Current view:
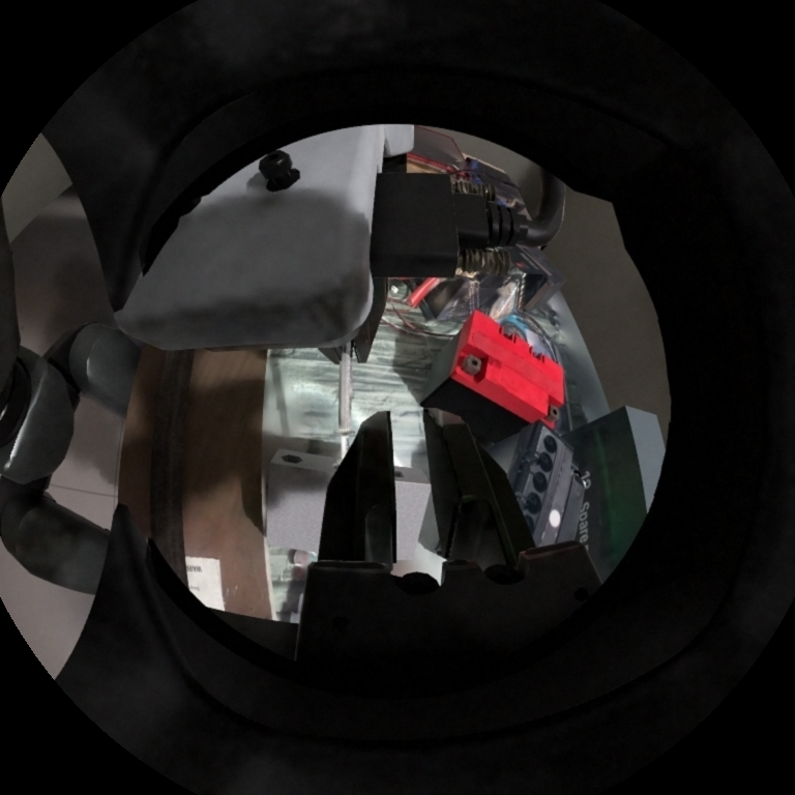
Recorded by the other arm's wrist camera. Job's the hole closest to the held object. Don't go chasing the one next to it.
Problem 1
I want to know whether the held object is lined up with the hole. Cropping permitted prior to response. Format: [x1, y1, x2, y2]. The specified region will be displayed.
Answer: [290, 370, 400, 480]
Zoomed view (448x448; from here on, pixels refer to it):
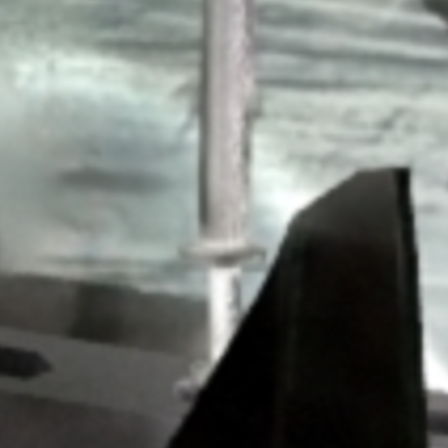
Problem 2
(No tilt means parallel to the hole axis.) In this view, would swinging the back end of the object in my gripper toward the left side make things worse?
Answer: Yes
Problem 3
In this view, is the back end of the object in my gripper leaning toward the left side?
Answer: Yes
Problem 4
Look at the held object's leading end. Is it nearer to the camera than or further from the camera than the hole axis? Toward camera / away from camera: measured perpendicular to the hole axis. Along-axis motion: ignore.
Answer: nearer
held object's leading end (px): (225, 377)
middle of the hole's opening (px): (220, 394)
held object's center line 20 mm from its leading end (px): (225, 238)
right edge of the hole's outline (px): (268, 402)
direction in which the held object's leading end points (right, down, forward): [-0.03, 1.00, 0.07]
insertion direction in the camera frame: [-0.19, 0.98, 0.11]
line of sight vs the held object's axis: 74°
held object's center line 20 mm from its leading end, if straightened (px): (246, 242)
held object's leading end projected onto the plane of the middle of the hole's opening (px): (220, 410)
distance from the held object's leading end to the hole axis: 6.2 mm
